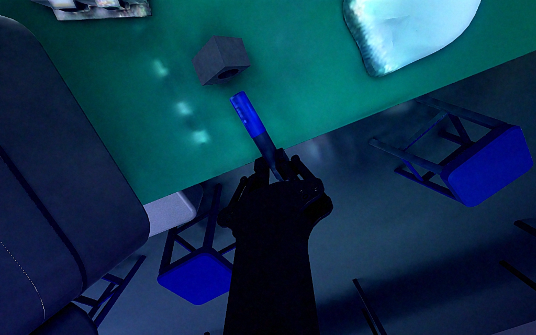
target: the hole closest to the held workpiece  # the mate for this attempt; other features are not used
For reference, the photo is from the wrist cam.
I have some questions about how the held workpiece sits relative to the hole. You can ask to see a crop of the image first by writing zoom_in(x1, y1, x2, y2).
zoom_in(160, 30, 280, 150)
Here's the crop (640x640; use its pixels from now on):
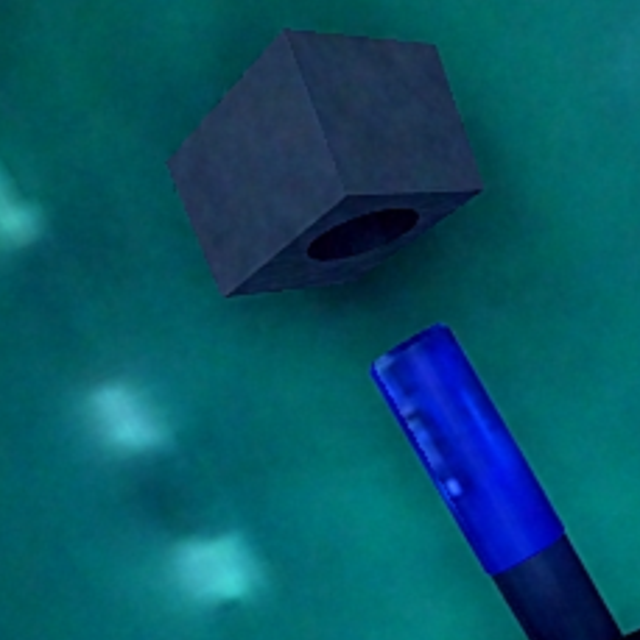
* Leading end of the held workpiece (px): [405, 343]
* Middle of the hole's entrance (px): [363, 235]
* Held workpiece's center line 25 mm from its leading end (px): [479, 470]
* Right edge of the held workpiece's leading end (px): [446, 319]
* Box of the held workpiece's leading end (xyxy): [365, 319, 446, 368]
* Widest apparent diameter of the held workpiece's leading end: 94 px
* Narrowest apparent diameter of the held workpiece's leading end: 7 px
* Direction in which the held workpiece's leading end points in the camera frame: [-0.49, -0.81, -0.33]
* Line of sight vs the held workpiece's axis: 86°
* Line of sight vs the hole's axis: 75°
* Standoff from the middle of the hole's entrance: 1.94 cm
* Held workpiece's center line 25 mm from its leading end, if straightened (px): [457, 480]
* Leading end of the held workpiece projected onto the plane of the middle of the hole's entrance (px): [363, 231]
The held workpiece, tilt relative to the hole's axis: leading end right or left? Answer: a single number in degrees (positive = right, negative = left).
-10
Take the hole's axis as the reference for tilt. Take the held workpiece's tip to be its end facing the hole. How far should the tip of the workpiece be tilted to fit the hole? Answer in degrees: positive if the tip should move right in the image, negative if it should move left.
+10°
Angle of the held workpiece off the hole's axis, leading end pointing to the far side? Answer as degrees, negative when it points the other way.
-6
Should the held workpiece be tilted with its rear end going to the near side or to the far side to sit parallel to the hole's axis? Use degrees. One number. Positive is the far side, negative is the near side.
-6
